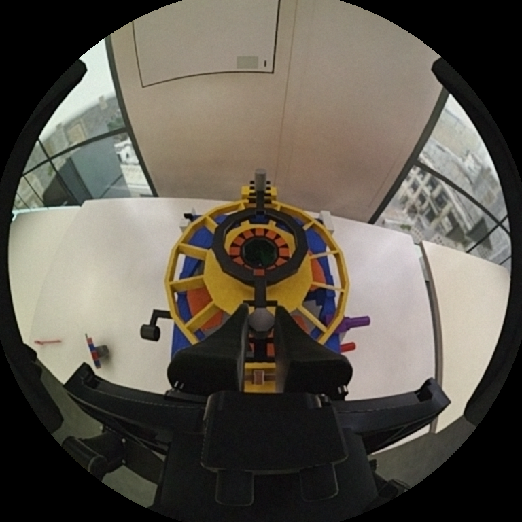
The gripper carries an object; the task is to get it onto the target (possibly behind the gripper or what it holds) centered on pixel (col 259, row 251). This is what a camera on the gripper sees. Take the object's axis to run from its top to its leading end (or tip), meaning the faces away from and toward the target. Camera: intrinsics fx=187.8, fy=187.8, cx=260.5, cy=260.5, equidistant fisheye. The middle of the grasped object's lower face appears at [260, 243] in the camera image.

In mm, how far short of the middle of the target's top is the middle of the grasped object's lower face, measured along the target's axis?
15.0 mm
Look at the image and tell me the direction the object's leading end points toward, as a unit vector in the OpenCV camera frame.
[-0.03, 0.57, 0.82]
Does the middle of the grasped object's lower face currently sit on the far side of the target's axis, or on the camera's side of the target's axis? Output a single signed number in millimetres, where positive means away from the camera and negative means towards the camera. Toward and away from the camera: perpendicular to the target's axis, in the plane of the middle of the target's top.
-0.7
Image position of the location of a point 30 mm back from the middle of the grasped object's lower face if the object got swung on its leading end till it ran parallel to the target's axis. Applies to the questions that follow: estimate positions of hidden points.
[261, 222]
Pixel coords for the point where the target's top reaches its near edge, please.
[257, 279]
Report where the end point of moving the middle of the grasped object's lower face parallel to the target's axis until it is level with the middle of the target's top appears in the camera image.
[259, 251]
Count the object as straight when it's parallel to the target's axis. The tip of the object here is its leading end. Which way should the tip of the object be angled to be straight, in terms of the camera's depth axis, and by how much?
Away from the camera, 5°
